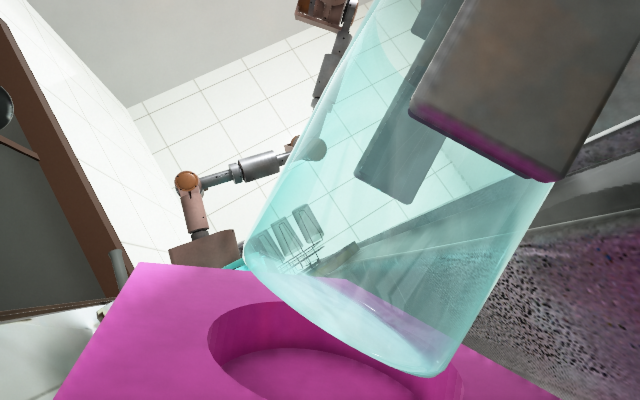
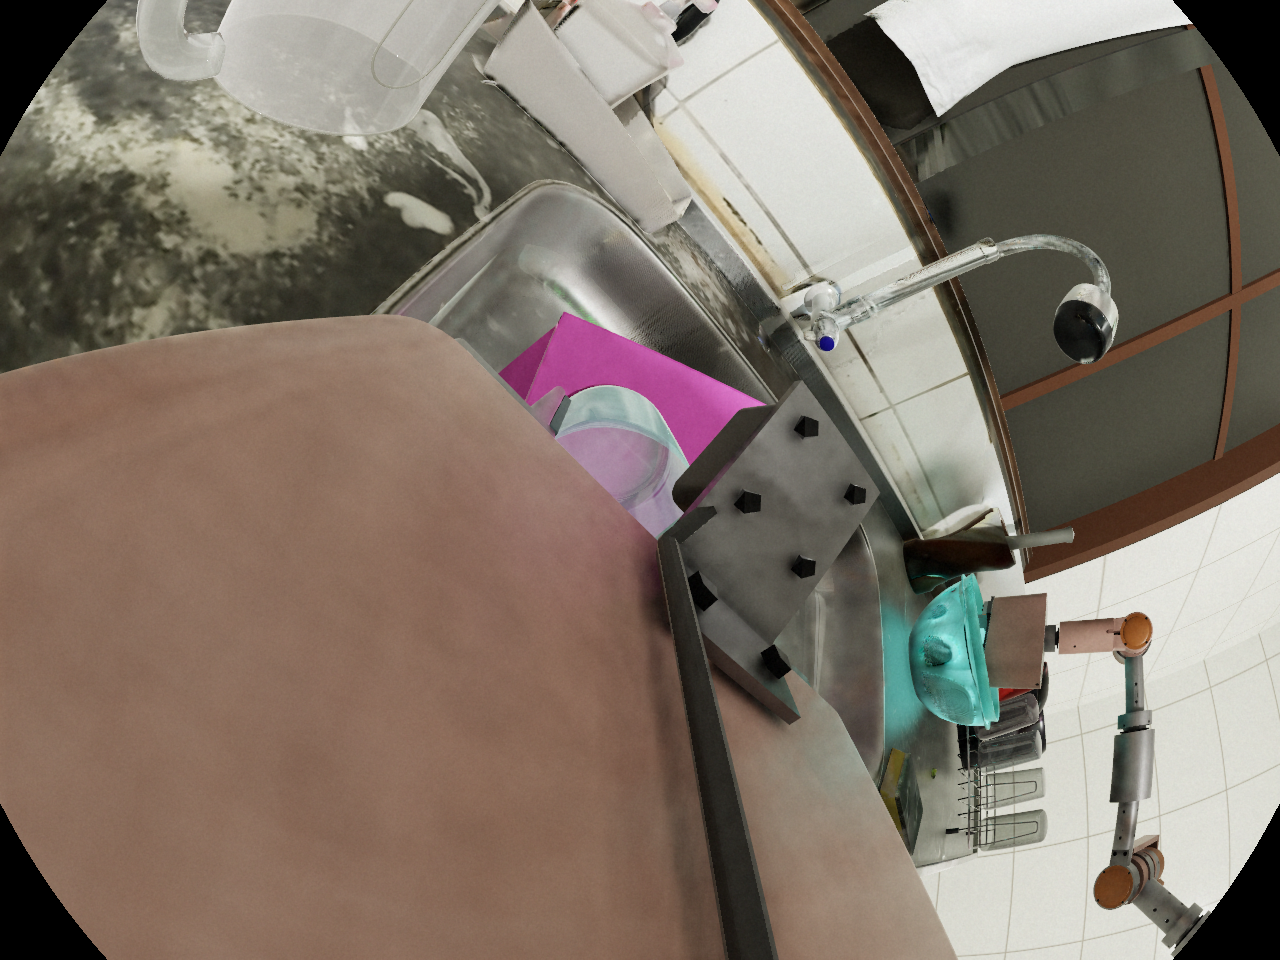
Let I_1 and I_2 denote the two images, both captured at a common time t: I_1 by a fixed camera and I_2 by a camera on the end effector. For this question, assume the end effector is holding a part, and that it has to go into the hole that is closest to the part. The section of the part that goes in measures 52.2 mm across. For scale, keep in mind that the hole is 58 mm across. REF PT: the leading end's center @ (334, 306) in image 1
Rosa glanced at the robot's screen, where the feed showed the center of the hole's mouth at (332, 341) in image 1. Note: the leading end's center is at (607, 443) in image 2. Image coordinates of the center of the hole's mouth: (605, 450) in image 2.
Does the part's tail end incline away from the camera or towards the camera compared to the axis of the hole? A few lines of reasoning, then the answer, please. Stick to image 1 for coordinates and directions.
If it were straight, the part would be seen about 74° from end-on
It's seen about 79° from end-on
Its tail end leans 79 - 74 = 5° away from the camera, so its leading end points towards the camera
Final answer: Away

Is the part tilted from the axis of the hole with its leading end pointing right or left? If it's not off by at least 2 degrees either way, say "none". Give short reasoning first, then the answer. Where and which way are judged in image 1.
Leading end at (334, 306)
30 mm back along its center line: (395, 195)
If it were straight, that would be at (355, 180)
The difference has a component of 42.2 px right
At about 4.23 px/mm, that's 42.2 / 4.23 = 10.0 mm
Its tail end leans asin(10.0 / 30) = 19° that way, so its leading end points left
Final answer: Left

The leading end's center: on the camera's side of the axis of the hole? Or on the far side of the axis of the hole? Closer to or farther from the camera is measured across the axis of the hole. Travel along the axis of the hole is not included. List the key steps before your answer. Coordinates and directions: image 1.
Image 1: leading end at (334, 306), hole at (332, 341)
Image 2: leading end at (607, 443), hole at (605, 450)
Let g be the gap along the axis, d the offset away from image 1's camera, and s the offset to the right in image 1
s ≈ -1.1 mm
In image 1 it looks 7.4 mm out along the axis: 0.93 g + 0.37 d = 7.4
In image 2 it looks 0.2 mm out along the axis: 0.21 g + 0.78 d - 0.59 s = 0.2
Solving: g = 9.2 mm, d = -3.0 mm
Final answer: Camera's side

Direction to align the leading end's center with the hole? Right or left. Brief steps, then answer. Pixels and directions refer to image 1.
Leading end at (334, 306), hole at (332, 341)
Gap along the axis ≈ 9.2 mm
Pushed straight in, it lands at (327, 345)
Its miss has a component of 4.7 px left
Scale that way ≈ 4.25 px/mm
Offset = 4.7 / 4.25 = 1.1 mm
Final answer: Right
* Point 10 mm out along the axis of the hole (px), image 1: (340, 300)
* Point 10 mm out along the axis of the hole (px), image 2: (610, 451)
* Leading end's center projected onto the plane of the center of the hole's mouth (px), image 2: (603, 443)

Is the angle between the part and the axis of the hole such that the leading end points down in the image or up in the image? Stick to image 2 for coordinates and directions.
Up
